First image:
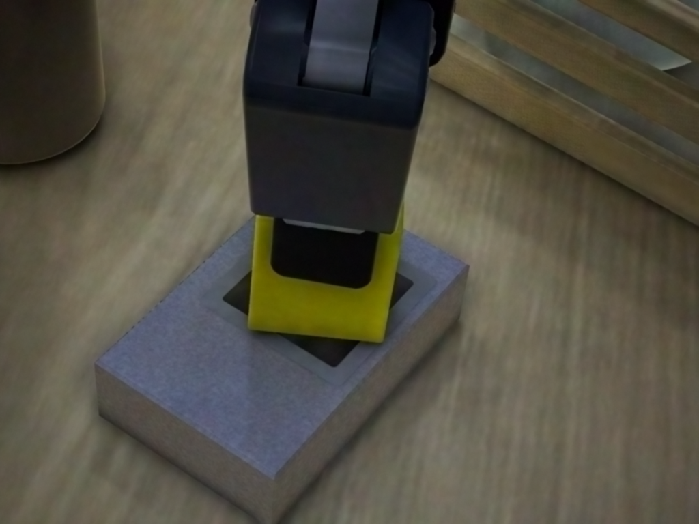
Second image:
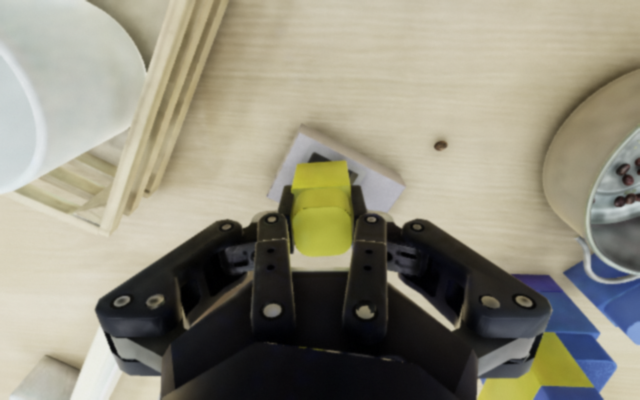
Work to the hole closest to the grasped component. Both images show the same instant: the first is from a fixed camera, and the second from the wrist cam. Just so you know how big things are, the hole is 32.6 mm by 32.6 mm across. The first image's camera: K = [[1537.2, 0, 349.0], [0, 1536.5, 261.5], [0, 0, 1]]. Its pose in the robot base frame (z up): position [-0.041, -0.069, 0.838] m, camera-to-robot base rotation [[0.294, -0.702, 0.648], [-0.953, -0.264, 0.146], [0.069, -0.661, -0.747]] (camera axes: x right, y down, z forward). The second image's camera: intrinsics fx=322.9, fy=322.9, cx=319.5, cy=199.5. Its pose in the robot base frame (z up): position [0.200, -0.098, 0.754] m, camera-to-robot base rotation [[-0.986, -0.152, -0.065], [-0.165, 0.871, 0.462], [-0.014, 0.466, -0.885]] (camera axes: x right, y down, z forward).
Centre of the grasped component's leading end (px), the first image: x=319, y=284
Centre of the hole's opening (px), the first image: x=319, y=290
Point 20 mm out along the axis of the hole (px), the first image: x=323, y=233
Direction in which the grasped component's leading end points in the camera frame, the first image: [-0.10, 0.66, 0.75]
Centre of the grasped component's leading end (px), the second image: x=323, y=184
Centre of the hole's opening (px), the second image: x=324, y=184
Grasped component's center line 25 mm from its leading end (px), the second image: x=323, y=202
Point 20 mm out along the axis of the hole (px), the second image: x=324, y=198
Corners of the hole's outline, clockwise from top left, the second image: x=313, y=151, x=359, y=174, x=334, y=213, x=290, y=193
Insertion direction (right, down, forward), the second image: [0.01, -0.47, 0.88]
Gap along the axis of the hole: 1.5 mm
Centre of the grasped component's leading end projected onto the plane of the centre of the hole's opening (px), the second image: x=323, y=183
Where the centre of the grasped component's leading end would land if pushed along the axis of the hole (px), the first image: x=319, y=288

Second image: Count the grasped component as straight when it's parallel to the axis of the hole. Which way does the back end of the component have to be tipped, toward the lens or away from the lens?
Away from the lens

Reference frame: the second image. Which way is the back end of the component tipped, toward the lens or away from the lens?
Toward the lens

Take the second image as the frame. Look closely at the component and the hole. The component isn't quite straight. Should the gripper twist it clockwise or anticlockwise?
clockwise

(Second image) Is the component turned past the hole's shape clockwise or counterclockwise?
counterclockwise

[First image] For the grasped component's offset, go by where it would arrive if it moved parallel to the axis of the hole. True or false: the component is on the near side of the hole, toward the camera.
False

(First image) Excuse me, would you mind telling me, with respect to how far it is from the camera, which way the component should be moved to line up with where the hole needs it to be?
Nearer the camera

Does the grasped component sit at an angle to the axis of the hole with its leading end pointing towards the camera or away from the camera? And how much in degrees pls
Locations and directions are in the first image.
0.1° away
